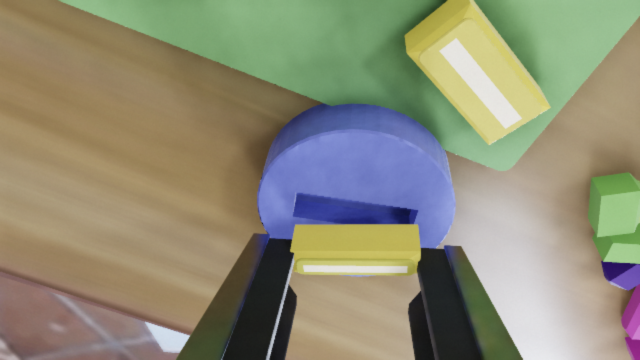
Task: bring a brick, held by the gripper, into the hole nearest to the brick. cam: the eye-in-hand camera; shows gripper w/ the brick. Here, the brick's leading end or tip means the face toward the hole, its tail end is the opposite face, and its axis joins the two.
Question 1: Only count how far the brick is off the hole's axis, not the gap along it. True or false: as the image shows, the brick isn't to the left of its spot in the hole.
True

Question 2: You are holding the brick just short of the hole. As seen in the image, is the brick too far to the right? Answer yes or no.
Yes

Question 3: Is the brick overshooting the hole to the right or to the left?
right

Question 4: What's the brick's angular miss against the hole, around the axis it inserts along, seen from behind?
11.8 degrees counterclockwise

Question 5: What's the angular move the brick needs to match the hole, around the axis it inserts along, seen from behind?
11.8 degrees clockwise

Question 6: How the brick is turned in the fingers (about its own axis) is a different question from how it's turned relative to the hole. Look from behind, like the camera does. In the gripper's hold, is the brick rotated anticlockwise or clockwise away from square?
It's rotated anticlockwise by 5.1 degrees.

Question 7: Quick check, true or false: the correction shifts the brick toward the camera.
True

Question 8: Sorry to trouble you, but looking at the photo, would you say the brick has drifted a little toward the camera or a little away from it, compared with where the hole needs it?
away
